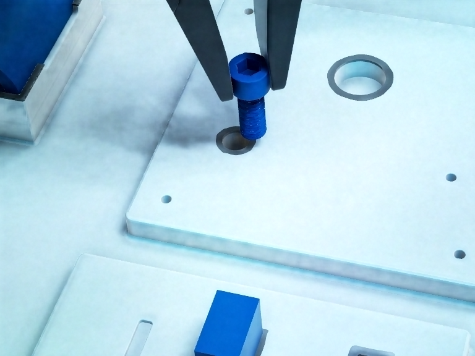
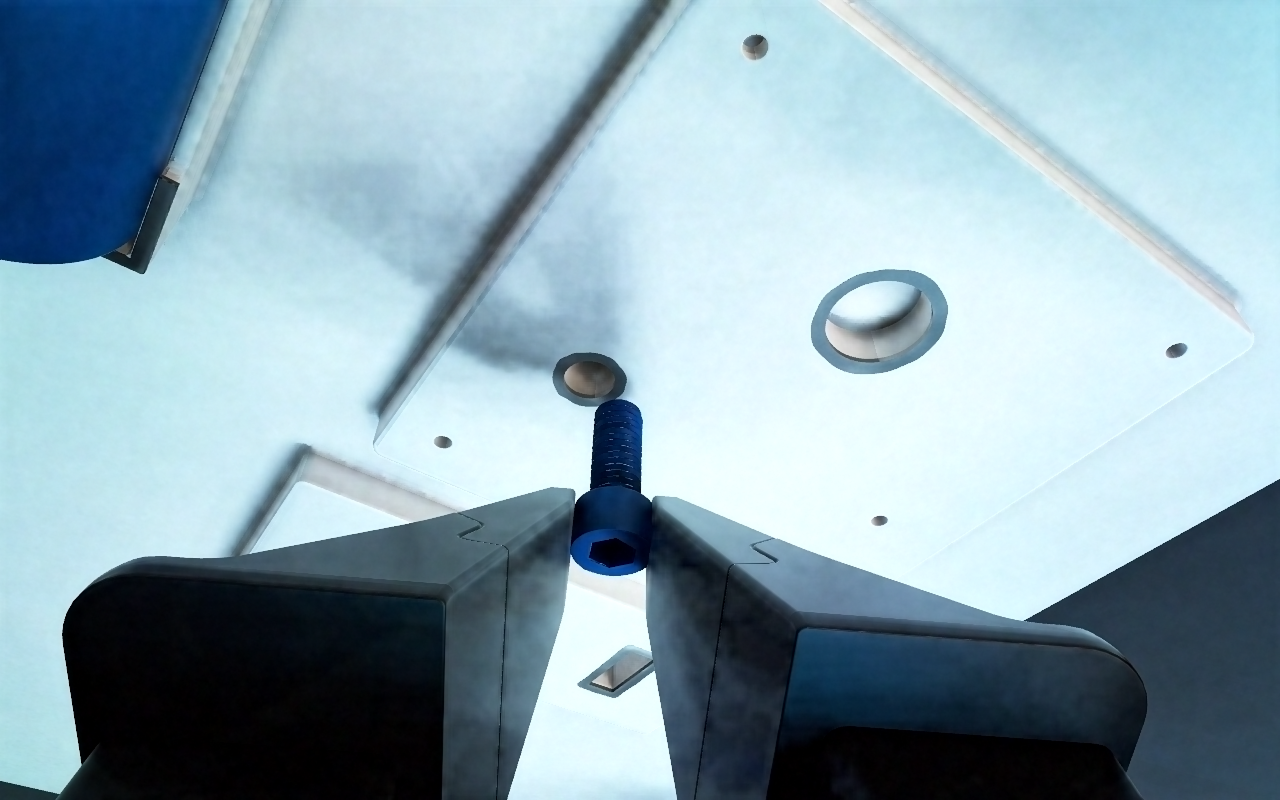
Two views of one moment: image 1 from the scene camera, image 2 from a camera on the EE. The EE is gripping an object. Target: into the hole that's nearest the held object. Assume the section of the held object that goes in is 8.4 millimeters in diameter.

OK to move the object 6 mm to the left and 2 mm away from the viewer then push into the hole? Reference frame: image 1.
Not yet. Tilt the object's back end 2.6° away from the viewer, pivoting on its leading end. Then make that move, and slide it straight in.
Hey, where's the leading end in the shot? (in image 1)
(253, 131)
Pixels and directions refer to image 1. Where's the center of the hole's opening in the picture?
(235, 140)
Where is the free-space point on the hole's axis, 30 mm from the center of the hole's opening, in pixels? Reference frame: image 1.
(229, 71)
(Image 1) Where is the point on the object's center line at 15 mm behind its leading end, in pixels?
(250, 98)
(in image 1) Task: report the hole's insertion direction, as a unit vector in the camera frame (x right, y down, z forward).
[0.06, 0.67, 0.74]
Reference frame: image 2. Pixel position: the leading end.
(618, 415)
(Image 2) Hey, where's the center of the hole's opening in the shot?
(589, 380)
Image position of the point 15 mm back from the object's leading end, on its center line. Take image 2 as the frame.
(615, 485)
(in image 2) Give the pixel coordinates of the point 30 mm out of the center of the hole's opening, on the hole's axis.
(580, 518)
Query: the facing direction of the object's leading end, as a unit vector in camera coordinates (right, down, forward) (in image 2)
[0.02, -0.73, 0.68]
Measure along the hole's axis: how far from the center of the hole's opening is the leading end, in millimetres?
5 mm
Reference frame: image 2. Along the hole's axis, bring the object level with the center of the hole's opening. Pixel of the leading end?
(619, 393)
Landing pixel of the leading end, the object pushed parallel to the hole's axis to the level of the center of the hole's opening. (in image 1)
(254, 143)
